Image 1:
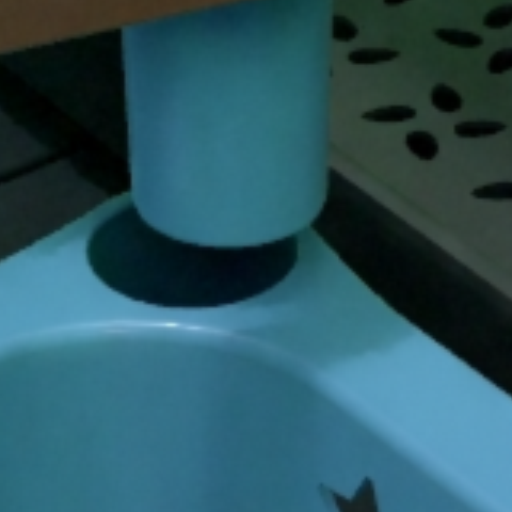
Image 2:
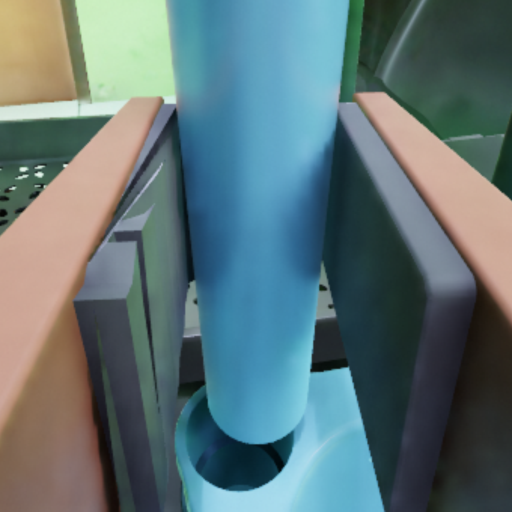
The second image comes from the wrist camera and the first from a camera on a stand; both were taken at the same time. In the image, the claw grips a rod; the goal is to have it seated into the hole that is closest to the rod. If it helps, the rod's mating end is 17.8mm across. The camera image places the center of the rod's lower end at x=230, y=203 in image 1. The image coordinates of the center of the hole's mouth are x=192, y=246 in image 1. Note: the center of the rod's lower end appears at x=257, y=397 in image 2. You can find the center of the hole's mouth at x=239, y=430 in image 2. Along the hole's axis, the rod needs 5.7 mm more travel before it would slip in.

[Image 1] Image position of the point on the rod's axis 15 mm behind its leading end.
x=227, y=56
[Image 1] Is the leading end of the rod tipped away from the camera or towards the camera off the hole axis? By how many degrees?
towards, 1 degree
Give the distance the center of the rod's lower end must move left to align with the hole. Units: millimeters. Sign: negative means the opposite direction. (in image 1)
+3
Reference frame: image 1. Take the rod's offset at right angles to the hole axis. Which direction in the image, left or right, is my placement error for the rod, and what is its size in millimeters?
Right, 3 mm
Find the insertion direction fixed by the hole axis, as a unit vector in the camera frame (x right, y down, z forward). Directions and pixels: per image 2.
[-0.02, 0.88, 0.48]
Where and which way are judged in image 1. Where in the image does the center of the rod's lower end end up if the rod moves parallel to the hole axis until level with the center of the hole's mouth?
x=230, y=256
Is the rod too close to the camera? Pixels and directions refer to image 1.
Yes.
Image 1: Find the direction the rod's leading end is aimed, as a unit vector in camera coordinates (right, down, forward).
[0.01, 0.79, 0.61]
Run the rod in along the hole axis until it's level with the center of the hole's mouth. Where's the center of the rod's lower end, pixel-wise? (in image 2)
x=256, y=417
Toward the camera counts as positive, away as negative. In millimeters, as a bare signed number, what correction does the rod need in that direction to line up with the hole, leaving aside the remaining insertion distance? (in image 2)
2
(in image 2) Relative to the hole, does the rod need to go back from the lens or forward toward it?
Forward toward the lens, 2 mm.
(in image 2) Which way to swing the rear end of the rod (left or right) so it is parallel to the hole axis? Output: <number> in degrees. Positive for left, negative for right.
-1
